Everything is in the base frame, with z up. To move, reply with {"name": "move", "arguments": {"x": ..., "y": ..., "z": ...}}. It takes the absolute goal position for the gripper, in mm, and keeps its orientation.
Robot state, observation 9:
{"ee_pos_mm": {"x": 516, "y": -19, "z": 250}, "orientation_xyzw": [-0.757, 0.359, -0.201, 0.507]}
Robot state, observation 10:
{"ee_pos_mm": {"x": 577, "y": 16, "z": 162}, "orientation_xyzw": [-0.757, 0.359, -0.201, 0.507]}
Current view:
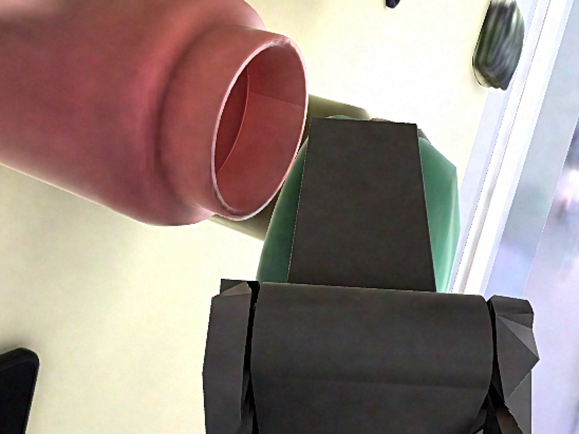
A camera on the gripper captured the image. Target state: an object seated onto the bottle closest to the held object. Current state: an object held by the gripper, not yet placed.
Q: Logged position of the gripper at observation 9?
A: {"x": 516, "y": -19, "z": 250}
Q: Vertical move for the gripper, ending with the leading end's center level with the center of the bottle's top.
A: {"name": "move", "arguments": {"x": 577, "y": 16, "z": 137}}
